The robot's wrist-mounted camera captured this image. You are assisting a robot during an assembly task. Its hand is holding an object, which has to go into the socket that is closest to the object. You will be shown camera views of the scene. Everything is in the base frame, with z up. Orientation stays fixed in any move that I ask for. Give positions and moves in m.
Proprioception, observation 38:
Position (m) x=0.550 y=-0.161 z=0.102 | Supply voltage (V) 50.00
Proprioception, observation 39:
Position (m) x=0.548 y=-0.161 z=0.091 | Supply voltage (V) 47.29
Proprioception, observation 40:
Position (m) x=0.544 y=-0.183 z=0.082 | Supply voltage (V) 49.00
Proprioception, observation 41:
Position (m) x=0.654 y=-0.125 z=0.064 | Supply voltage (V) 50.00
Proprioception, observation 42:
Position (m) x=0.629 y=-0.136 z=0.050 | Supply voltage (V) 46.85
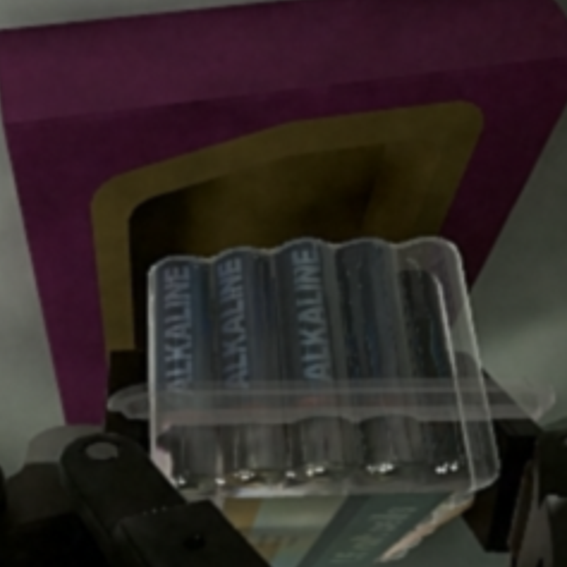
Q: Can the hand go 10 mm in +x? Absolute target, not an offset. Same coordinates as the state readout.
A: x=0.639 y=-0.136 z=0.050

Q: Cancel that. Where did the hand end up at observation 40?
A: x=0.544 y=-0.183 z=0.082

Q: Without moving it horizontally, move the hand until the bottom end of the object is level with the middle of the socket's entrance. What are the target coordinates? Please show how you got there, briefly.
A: Now at x=0.629 y=-0.136 z=0.050
Move by x=0.000 y=0.000 z=-0.012
x: 0.629 + 0.000 = 0.629
y: -0.136 + 0.000 = -0.136
z: 0.050 - 0.012 = 0.038
=> x=0.629 y=-0.136 z=0.038
